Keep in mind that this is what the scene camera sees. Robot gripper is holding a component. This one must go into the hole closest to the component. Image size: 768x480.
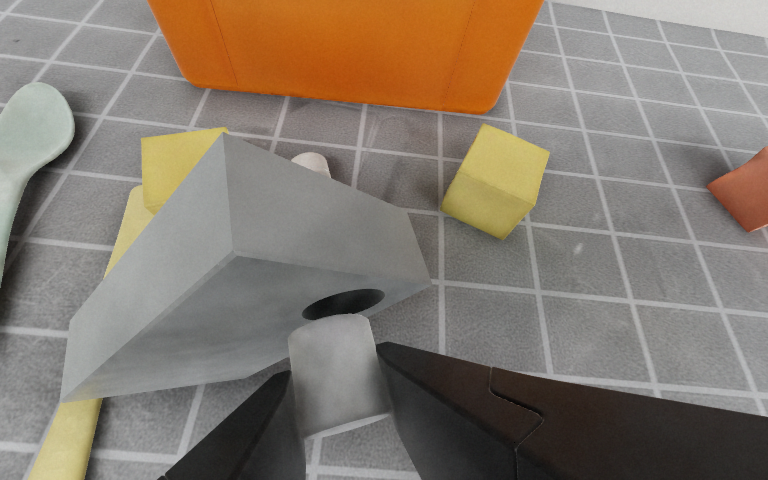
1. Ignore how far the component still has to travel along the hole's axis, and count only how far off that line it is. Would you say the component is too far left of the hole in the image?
Yes
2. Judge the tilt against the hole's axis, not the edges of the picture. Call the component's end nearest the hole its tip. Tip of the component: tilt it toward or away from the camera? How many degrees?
Toward, 6°
